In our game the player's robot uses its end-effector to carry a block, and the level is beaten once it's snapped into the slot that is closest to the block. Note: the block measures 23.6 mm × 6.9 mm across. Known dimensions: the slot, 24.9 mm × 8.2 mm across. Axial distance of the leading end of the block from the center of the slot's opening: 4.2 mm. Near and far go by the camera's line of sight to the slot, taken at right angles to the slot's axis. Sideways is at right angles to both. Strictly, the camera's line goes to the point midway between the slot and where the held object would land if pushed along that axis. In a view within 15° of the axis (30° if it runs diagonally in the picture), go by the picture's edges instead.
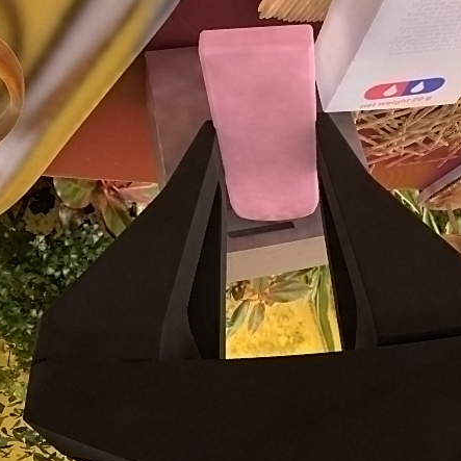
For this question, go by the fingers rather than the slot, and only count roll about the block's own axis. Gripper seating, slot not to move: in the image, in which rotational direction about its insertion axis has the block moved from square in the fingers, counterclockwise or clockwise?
Clockwise
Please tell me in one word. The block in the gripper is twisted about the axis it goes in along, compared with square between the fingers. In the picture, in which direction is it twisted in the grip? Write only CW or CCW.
CW
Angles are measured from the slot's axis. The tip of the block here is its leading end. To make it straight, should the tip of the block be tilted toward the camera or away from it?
The tip should be tilted 7.1° away from the camera.
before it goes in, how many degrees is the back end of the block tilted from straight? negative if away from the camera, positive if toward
-7.1°
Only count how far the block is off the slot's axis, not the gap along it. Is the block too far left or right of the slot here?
right
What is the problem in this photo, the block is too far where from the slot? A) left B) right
B
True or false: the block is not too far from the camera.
False
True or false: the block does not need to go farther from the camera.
True
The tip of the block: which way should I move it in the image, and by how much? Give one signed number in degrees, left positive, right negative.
16.8°
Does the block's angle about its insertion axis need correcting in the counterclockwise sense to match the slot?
Yes.
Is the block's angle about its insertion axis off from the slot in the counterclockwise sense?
No.
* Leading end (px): [276, 212]
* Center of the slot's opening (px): [267, 218]
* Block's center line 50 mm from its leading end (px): [261, 91]
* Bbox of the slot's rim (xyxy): [222, 198, 313, 239]
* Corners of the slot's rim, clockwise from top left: [222, 211], [306, 198], [313, 224], [227, 239]
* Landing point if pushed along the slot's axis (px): [274, 216]
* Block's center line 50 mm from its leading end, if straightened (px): [313, 135]
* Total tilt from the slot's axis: 18.3°
